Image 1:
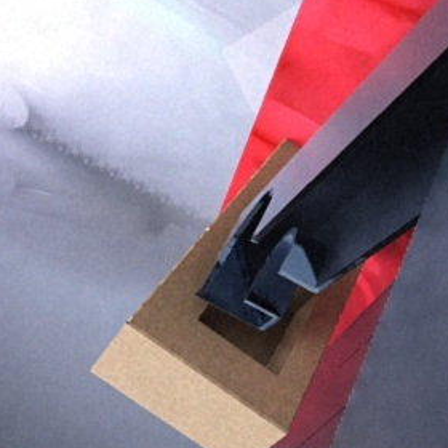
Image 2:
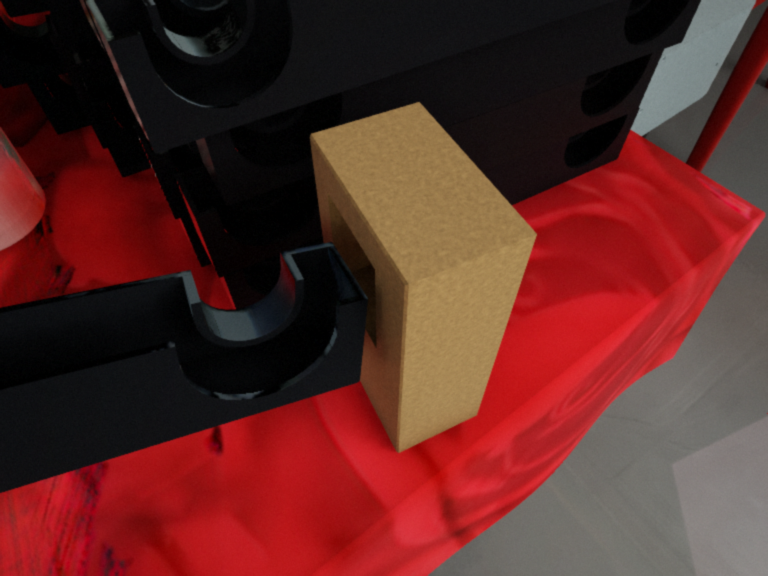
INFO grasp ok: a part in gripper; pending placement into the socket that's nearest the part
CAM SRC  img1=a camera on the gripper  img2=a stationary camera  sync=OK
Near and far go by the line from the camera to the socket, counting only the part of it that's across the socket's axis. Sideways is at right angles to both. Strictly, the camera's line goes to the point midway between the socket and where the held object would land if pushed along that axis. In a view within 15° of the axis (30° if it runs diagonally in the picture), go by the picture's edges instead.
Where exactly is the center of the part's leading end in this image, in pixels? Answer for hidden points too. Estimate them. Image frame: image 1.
(252, 268)
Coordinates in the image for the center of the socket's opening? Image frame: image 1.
(267, 300)
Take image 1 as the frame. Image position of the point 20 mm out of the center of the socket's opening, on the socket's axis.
(298, 268)
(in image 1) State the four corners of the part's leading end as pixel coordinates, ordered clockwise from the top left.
(242, 211), (301, 246), (263, 331), (193, 295)
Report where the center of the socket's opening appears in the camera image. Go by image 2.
(353, 274)
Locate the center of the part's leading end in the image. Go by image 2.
(346, 313)
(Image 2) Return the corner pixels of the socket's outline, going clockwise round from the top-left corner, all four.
(327, 192), (375, 269), (376, 349), (336, 277)
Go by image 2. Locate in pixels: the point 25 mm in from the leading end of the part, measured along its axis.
(248, 337)
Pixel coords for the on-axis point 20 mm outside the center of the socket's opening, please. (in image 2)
(282, 300)
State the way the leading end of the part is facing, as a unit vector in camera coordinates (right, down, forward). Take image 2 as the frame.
[0.90, -0.22, 0.38]
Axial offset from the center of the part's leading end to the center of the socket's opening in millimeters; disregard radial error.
6.5 mm
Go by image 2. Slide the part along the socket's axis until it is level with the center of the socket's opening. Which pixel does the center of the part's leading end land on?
(369, 303)
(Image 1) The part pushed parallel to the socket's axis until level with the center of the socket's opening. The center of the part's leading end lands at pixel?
(242, 279)
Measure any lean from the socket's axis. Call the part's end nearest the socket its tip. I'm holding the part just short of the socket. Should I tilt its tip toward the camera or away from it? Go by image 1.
Toward the camera.
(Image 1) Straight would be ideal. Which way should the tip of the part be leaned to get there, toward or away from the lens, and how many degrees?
Toward the lens, 9.3°
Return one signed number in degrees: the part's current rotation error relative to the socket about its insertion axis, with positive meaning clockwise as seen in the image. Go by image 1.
-8.4
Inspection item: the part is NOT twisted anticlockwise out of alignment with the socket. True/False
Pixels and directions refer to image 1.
False
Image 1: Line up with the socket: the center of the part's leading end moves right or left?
right
